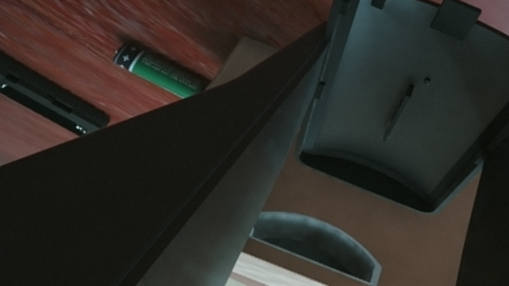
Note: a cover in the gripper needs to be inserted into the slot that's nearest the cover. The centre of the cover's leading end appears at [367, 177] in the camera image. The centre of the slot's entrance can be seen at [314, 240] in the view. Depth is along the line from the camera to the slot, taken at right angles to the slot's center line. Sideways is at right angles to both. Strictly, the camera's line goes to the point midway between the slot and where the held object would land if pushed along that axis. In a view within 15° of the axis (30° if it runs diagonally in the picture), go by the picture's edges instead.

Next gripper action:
Tilt the cover's tail end 5° toward the camera, pivoting on its leading end. Shift the cover 4.4 mm left and 9.3 mm toward the camera. Then push it straight in.
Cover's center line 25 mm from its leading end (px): [396, 126]
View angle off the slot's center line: 13°
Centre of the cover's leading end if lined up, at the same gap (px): [332, 202]
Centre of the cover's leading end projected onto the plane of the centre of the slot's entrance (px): [342, 218]
